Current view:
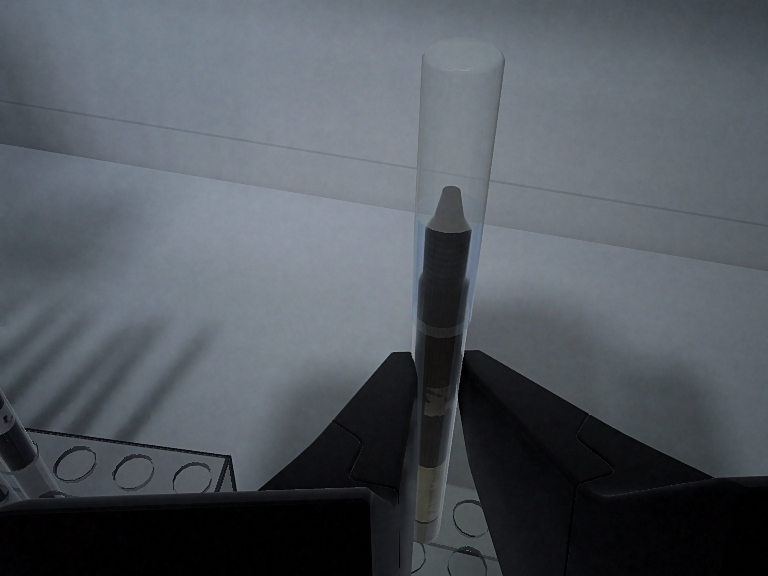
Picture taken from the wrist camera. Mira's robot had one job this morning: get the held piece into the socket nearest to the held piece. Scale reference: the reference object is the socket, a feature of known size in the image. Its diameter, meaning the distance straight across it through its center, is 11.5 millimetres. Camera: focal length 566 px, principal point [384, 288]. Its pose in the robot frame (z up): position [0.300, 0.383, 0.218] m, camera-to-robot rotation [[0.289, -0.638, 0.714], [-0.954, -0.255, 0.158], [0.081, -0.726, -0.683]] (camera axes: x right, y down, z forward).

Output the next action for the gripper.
Tilt the held piece's back end 5° right and 2° to the far side, pivoting on its lower end. Move the held piece 2.7 mm left. Then push it straight in.
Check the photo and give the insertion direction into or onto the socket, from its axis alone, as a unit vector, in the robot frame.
[0.00, 0.00, -1.00]
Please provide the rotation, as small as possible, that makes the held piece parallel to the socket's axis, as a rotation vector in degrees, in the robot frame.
[5, 2, 0]
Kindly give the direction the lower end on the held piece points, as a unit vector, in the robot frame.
[0.04, -0.08, -1.00]
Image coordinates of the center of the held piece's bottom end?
[422, 527]
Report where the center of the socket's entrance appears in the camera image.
[406, 552]
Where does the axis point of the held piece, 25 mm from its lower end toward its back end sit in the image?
[426, 484]
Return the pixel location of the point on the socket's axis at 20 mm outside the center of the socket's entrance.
[413, 522]
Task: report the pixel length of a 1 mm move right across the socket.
3.4
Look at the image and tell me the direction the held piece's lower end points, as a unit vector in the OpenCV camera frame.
[0.01, 0.72, 0.70]
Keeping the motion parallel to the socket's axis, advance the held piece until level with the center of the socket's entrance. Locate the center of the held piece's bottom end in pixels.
[414, 554]
